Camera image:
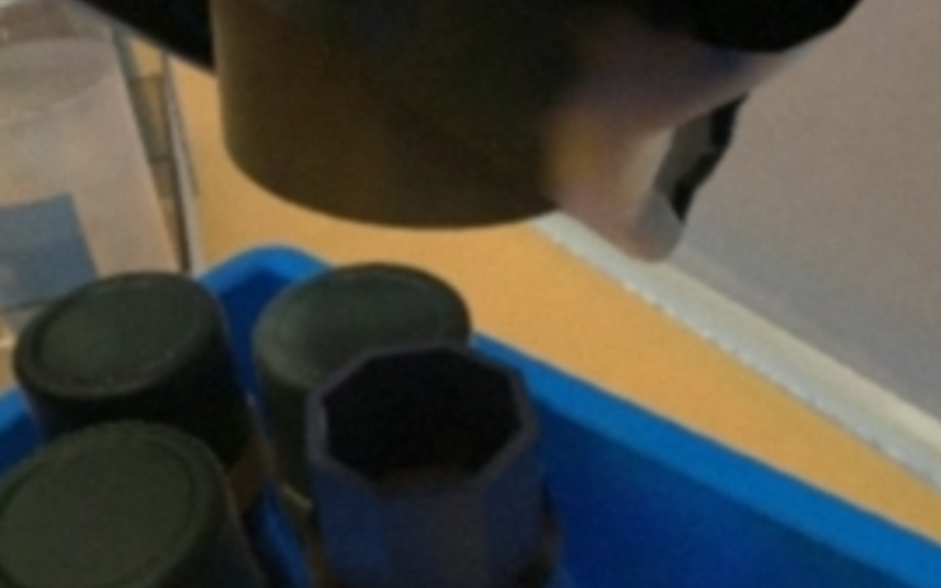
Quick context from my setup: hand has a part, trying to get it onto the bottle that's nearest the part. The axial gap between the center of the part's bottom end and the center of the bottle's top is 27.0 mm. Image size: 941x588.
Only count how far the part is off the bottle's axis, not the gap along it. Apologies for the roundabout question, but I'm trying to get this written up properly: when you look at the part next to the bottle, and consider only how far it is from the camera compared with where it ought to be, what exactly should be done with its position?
Move it farther from the camera

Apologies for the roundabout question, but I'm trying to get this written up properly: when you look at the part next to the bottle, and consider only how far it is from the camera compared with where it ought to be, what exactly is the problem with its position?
It's too close to the camera

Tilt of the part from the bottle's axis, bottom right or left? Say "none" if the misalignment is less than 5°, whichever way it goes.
left

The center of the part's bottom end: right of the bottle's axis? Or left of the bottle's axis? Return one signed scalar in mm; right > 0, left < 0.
2

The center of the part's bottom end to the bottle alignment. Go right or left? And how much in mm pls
left, 2 mm

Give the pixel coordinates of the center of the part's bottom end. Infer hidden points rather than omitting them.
(421, 132)

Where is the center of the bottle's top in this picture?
(418, 412)

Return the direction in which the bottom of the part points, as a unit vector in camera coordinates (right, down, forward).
[-0.01, 0.80, 0.60]

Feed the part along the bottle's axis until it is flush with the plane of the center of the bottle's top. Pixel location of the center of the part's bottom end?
(445, 421)

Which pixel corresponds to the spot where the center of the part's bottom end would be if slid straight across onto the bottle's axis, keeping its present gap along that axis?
(388, 127)
